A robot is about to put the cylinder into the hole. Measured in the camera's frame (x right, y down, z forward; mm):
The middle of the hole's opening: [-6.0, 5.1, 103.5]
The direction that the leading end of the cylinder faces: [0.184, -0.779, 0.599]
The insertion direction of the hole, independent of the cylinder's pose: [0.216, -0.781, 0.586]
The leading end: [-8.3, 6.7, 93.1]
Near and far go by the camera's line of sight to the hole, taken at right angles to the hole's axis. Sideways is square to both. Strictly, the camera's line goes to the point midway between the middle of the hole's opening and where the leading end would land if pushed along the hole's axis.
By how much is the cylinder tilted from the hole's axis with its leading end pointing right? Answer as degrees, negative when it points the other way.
-2
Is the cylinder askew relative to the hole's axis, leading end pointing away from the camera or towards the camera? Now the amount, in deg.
1° away
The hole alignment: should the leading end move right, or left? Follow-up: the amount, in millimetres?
2.2 mm right
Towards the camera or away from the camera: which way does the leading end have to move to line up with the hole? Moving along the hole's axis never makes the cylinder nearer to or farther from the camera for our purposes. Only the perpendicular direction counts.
away
